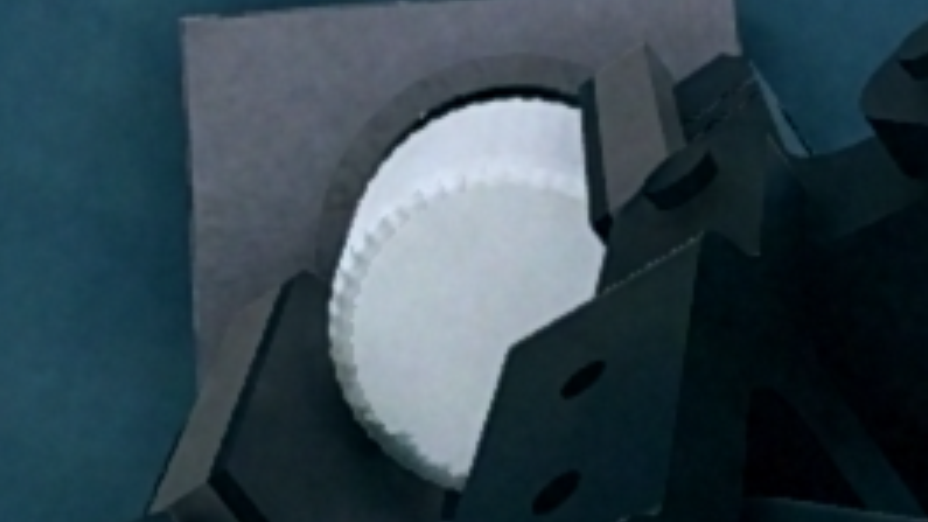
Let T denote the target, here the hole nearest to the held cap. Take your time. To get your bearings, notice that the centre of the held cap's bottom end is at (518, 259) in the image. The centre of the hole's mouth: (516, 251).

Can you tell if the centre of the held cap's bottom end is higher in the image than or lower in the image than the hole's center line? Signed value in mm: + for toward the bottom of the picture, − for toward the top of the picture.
0

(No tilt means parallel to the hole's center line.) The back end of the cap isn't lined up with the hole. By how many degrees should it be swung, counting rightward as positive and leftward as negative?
+2°

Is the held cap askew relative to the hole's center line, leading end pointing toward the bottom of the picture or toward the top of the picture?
Up
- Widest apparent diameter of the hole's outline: 343 px
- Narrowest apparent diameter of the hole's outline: 332 px
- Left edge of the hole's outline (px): (346, 252)
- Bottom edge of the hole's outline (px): (513, 424)
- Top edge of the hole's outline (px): (518, 83)
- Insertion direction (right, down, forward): [-0.11, 0.14, 0.98]

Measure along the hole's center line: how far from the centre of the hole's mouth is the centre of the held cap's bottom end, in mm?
Hard to tell when looking along the axis: about 0 to 12 mm. A side view would settle it.
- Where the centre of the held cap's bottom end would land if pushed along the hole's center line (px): (517, 255)
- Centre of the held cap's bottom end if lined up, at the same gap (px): (516, 255)
